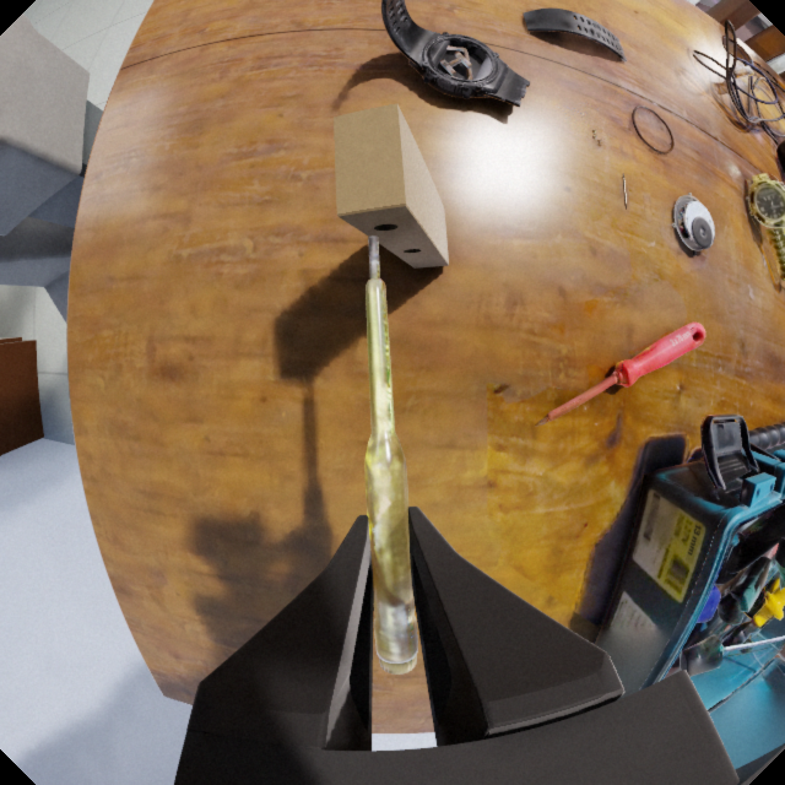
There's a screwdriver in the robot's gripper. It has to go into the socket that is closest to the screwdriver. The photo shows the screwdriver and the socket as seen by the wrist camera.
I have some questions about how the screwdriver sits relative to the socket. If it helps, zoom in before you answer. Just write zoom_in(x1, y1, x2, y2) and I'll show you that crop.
zoom_in(310, 220, 440, 350)
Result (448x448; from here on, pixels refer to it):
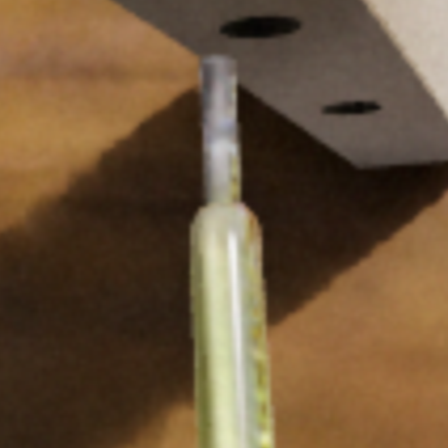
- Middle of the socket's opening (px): x=260, y=27
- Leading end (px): x=216, y=58
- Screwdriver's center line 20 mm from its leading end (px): x=227, y=277
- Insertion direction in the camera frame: [-0.06, -0.98, -0.18]
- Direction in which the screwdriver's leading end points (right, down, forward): [-0.05, -1.00, -0.03]
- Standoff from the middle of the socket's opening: 2 mm
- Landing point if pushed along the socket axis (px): x=215, y=35
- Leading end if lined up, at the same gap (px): x=262, y=51
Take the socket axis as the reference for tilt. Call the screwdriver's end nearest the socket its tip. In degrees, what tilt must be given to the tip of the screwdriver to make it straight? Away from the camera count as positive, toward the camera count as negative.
-9°
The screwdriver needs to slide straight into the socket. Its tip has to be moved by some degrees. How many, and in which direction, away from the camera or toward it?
9 degrees, toward the camera.
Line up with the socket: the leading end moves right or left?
Right
